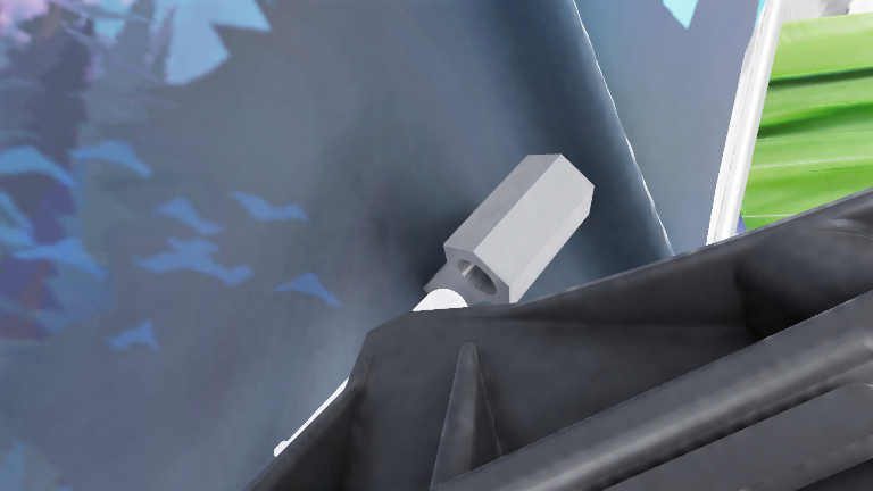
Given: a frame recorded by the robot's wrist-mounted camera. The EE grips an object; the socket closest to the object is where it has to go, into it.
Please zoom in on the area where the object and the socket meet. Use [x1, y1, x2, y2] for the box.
[430, 230, 550, 350]
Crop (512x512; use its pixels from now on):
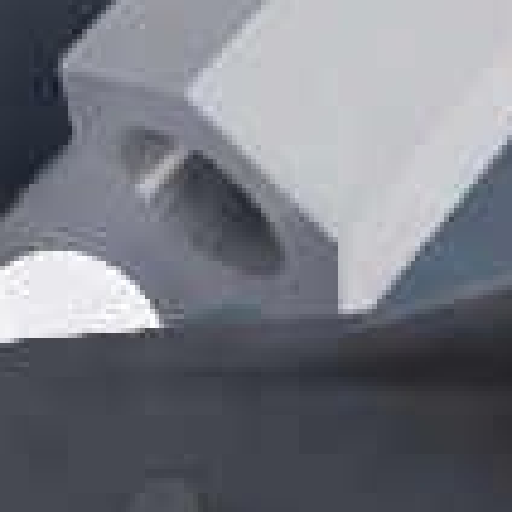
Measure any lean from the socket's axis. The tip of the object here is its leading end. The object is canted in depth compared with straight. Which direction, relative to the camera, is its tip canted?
Away from the camera
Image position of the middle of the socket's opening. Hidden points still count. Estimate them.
(199, 203)
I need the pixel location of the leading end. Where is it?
(116, 296)
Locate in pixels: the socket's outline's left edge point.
(120, 134)
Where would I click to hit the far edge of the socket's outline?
(176, 230)
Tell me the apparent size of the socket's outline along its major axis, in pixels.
212
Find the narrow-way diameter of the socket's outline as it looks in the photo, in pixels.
76
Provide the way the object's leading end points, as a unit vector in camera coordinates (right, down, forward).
[0.59, -0.57, 0.58]
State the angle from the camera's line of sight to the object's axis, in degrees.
58
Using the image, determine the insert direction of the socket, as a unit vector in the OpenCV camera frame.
[0.65, -0.68, 0.35]
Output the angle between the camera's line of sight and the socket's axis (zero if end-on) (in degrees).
69
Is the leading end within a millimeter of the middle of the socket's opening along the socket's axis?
No
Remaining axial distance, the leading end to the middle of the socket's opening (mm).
8 mm
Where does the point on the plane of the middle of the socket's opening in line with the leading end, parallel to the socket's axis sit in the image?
(202, 198)
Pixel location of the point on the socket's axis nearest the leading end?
(114, 301)
